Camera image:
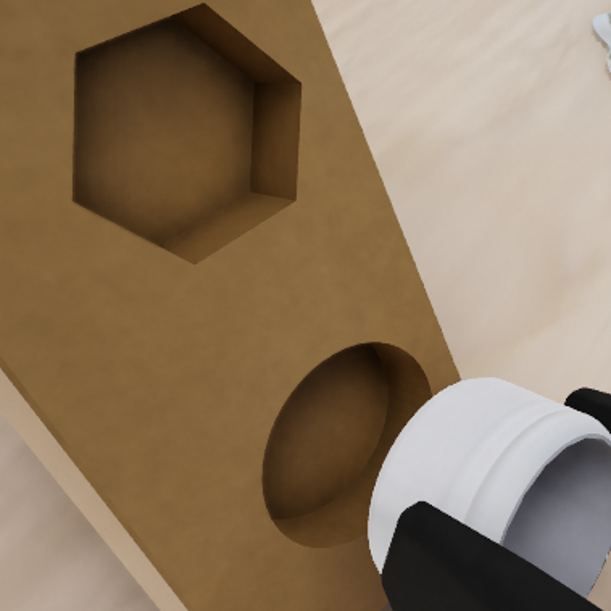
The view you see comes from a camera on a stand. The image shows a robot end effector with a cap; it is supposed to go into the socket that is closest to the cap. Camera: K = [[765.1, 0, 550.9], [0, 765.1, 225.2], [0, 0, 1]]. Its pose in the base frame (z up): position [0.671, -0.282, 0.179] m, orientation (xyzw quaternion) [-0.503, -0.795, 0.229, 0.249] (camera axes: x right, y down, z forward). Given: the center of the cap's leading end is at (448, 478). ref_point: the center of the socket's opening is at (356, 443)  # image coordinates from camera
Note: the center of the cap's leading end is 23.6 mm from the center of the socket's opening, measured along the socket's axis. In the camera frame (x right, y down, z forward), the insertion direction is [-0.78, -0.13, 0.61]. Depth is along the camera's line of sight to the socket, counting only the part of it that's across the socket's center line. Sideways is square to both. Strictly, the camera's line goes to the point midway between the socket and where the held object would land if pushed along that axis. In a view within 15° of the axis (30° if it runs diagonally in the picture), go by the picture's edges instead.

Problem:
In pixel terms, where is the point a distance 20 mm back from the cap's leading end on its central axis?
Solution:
(553, 535)
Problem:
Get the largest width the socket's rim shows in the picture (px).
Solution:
221 px
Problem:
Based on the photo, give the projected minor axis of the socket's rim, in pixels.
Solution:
151 px
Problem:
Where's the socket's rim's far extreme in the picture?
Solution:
(418, 473)
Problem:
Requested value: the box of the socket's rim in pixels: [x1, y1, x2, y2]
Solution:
[262, 342, 433, 548]
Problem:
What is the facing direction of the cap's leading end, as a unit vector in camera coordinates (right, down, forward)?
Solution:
[-0.78, -0.18, 0.60]
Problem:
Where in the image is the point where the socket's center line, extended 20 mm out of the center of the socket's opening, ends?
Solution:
(437, 483)
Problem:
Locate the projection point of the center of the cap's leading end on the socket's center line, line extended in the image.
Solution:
(453, 491)
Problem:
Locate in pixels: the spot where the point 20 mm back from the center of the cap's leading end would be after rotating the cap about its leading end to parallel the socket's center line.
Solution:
(553, 528)
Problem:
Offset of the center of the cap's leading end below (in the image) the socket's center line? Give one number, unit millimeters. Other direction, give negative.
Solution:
-1
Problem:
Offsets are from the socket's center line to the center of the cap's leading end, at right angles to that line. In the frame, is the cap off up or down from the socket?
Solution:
up
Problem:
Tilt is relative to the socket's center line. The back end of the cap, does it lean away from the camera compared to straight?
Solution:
Yes
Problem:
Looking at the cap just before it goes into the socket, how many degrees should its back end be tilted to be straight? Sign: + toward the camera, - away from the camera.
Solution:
+2°
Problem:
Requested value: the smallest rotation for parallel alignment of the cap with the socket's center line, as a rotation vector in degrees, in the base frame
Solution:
[3, -1, 1]
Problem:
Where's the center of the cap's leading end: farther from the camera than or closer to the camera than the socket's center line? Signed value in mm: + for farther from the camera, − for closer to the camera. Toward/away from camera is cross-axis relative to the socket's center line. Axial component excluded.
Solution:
-2
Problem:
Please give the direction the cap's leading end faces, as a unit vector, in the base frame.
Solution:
[-0.21, -0.85, -0.48]
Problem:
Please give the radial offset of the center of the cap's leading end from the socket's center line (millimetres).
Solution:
3 mm
